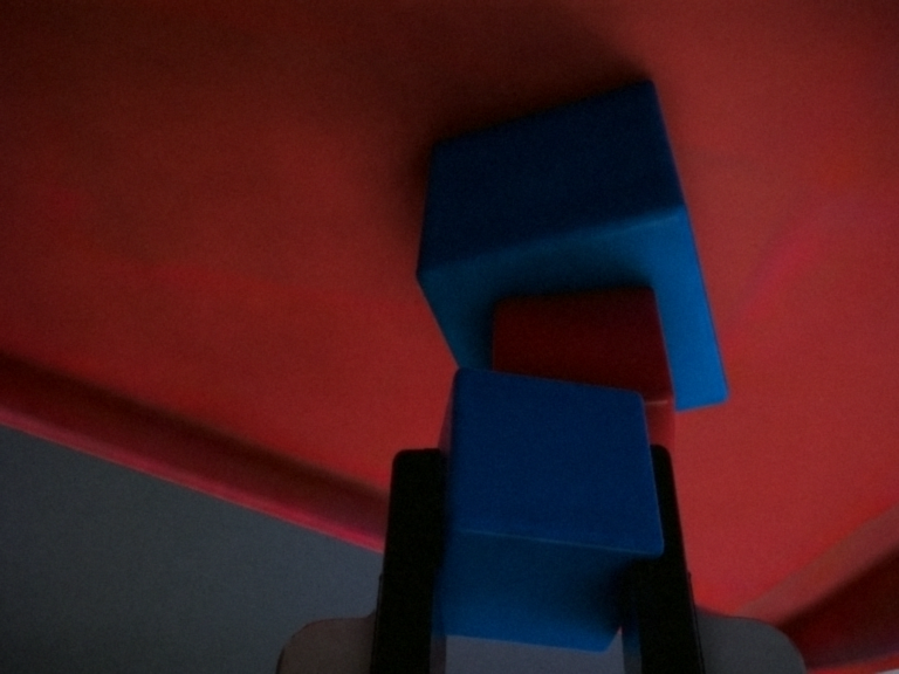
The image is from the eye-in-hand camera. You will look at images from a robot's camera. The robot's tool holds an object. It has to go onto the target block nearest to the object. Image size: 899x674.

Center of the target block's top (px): (587, 463)
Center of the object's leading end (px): (530, 436)
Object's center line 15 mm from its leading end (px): (532, 512)
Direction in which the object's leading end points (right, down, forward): [0.04, -0.69, 0.72]
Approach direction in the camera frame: [0.05, -0.66, 0.75]
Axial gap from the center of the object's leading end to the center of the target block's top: 1.6 mm
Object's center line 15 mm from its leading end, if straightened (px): (531, 509)
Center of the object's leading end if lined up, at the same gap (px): (587, 470)
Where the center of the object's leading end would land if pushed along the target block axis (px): (529, 428)

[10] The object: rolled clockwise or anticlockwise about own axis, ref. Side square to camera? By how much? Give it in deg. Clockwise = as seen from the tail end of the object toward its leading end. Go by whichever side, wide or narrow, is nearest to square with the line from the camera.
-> 13° clockwise

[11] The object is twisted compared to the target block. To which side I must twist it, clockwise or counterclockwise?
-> Counterclockwise

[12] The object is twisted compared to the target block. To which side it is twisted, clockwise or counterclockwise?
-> Clockwise

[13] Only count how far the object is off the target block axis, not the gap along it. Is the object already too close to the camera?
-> Yes

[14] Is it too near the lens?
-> Yes

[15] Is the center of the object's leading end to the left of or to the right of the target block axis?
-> Left

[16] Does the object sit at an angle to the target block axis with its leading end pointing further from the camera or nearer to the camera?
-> Nearer

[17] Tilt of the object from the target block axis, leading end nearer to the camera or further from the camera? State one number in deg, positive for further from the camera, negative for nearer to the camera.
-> -3

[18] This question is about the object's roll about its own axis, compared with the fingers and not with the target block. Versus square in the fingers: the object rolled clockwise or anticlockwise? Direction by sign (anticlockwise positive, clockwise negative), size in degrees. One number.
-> -13
